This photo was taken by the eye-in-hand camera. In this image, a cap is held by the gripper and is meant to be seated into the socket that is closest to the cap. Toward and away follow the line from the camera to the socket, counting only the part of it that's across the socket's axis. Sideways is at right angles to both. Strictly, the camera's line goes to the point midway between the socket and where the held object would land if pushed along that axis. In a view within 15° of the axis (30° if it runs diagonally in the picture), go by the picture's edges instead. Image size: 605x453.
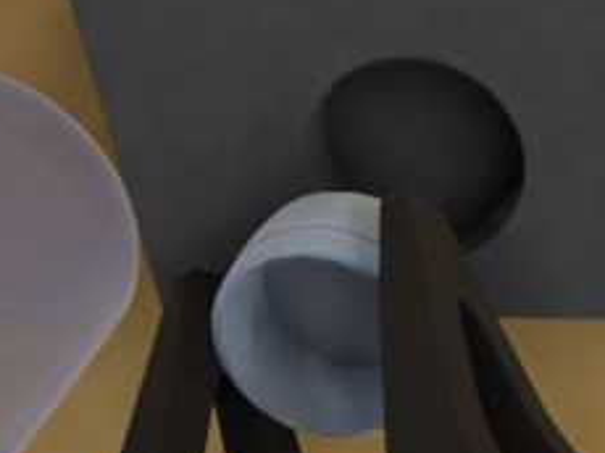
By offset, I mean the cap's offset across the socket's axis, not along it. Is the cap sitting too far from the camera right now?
Yes

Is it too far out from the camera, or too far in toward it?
Too far out from the camera, 18.2 mm.

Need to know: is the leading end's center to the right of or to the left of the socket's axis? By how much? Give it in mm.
Left, 0.5 mm

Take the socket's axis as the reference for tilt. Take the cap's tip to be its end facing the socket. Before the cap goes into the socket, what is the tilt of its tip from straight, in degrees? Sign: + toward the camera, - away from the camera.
-2°

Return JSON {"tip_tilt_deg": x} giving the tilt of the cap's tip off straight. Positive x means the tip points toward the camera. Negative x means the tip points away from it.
{"tip_tilt_deg": -2}

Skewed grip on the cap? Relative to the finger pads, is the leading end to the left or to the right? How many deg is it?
0°

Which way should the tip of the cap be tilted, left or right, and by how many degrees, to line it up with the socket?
Left, 3 degrees

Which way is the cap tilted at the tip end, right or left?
Right
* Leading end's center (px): (354, 284)
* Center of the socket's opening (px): (411, 166)
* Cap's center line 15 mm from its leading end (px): (324, 335)
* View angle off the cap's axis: 34°
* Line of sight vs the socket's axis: 28°
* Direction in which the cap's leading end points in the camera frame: [0.26, -0.48, 0.84]
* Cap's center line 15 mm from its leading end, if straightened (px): (328, 340)
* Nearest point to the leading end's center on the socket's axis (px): (399, 193)
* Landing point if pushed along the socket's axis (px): (367, 255)
